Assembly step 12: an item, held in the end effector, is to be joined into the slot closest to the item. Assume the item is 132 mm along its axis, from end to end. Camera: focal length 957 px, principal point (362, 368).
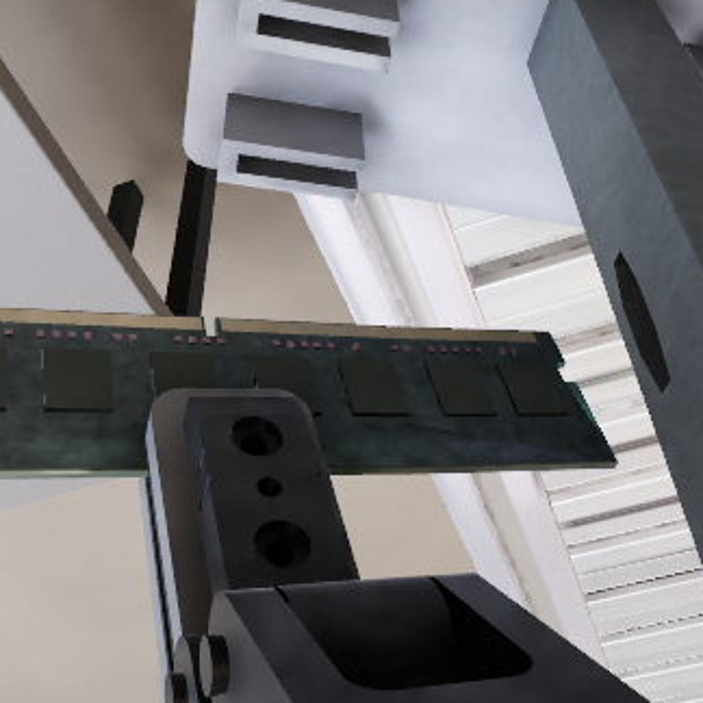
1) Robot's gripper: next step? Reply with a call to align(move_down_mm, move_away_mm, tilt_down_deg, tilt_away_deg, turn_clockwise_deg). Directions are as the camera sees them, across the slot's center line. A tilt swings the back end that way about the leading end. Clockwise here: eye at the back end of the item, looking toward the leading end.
align(-14.4, -0.2, -5, 10, 0)
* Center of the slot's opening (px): (639, 318)
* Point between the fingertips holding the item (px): (227, 464)
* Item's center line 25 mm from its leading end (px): (447, 394)
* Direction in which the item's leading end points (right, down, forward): [0.94, 0.02, 0.35]
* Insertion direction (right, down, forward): [0.98, 0.13, 0.18]
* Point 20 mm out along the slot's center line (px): (528, 302)
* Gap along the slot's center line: 8.3 mm
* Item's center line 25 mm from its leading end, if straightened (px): (438, 377)
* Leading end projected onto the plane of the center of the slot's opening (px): (626, 401)
